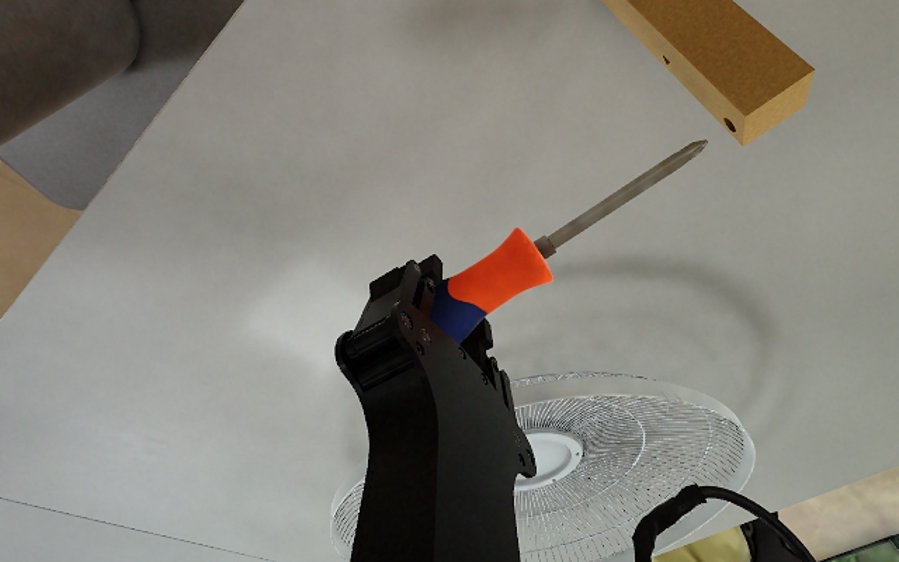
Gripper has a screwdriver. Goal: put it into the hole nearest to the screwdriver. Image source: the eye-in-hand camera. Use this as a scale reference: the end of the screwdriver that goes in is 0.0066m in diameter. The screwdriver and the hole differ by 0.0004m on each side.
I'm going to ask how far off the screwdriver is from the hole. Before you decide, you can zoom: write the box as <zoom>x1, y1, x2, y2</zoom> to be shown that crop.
<zoom>610, 80, 760, 230</zoom>
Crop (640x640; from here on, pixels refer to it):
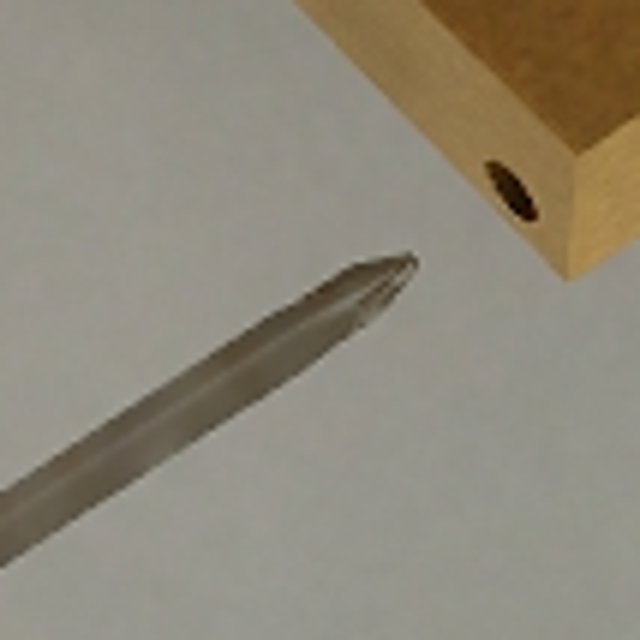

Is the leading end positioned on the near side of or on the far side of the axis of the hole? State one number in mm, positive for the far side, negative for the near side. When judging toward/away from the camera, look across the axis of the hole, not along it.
-1

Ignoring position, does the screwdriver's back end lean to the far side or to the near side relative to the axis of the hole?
near side
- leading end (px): (413, 259)
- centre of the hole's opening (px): (511, 191)
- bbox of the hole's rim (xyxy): [486, 159, 537, 223]
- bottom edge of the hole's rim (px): (535, 222)
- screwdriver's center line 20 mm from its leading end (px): (227, 381)
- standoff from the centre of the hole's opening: 10 mm
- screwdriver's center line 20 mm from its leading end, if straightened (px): (223, 388)
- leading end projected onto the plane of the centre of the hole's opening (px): (514, 191)
